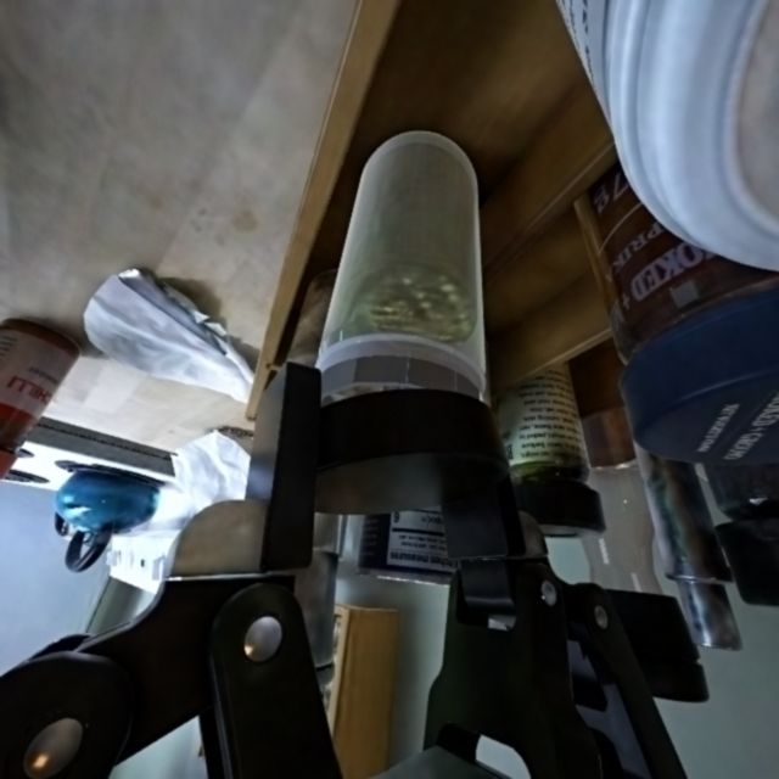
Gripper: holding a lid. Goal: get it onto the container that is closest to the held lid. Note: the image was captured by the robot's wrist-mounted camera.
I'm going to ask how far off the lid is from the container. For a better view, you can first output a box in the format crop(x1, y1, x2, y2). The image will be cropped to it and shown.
crop(240, 200, 560, 520)
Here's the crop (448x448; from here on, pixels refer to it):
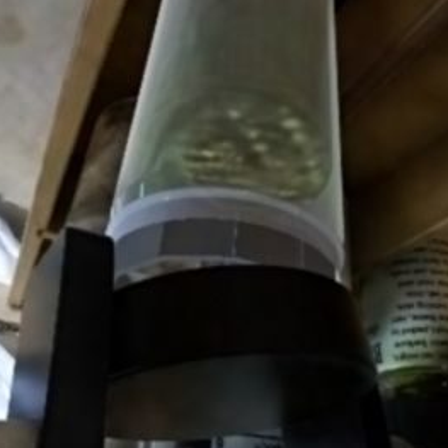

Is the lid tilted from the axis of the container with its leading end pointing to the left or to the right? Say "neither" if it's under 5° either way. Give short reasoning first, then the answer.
Leading end at (213, 337)
10 mm back along its center line: (220, 392)
If it were straight, that would be at (207, 393)
The difference has a component of 12.6 px to the right
At about 5.99 px/mm, that's 12.6 / 5.99 = 2.1 mm
Its back end leans asin(2.1 / 10) = 12° that way, so its leading end points to the left
Answer: left

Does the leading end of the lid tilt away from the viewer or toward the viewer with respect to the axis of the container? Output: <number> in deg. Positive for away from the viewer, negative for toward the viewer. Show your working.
Leading end at (213, 337)
10 mm back along its center line: (220, 392)
If it were straight, that would be at (207, 393)
The difference has a component of 0.6 px toward the viewer
At about 1.49 px/mm, that's 0.6 / 1.49 = 0.4 mm
Its back end leans asin(0.4 / 10) = 2° that way, so its leading end points away from the viewer
Answer: 2

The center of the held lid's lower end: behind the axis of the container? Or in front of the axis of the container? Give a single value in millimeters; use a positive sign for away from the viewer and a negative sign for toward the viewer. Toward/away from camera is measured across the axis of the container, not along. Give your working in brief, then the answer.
Leading end at (213, 337), container at (217, 314)
Gap along the axis ≈ 6.0 mm
Pushed straight on, it lands at (216, 306)
Its miss has a component of 7.8 px toward the viewer
Scale that way ≈ 2.15 px/mm
Offset = 7.8 / 2.15 = 3.6 mm
Answer: -3.6

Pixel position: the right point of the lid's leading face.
(351, 324)

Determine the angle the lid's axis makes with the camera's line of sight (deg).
68°

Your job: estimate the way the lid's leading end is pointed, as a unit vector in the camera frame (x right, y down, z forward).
[-0.11, -0.85, 0.51]

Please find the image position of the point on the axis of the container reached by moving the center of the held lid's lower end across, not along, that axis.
(214, 344)

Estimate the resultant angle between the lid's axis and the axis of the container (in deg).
12°
